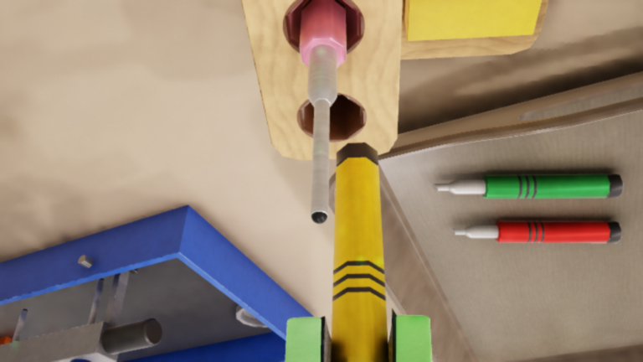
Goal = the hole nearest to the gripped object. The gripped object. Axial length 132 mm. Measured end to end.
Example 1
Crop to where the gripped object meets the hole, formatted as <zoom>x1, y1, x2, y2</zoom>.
<zoom>200, 10, 470, 280</zoom>
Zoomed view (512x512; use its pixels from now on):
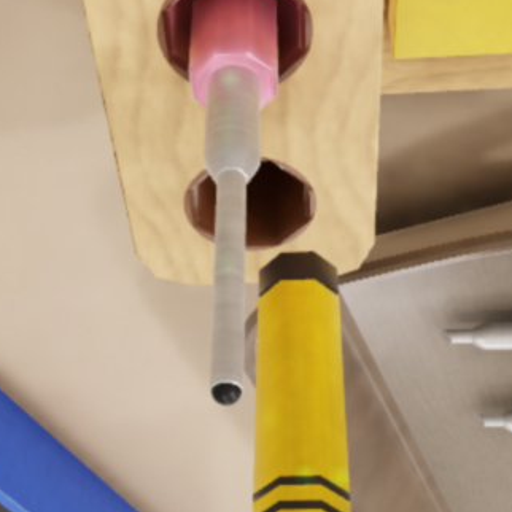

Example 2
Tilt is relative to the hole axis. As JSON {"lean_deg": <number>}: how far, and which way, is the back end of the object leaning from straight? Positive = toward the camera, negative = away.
{"lean_deg": 8}

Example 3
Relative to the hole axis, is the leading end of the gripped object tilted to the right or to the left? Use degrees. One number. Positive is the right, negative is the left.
+1

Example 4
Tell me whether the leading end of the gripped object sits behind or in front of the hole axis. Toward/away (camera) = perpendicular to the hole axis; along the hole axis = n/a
in front

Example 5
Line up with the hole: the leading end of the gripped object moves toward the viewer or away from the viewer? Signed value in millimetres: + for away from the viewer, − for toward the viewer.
+4.0

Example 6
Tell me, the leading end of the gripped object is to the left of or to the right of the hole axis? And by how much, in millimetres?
right, 8.4 mm

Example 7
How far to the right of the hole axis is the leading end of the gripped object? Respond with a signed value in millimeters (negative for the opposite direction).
+8.4
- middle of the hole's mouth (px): [250, 205]
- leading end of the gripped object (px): [298, 277]
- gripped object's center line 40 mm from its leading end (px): [301, 463]
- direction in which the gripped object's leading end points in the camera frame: [0.04, -0.69, 0.73]
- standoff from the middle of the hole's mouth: 21.2 mm
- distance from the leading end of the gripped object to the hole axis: 9.3 mm
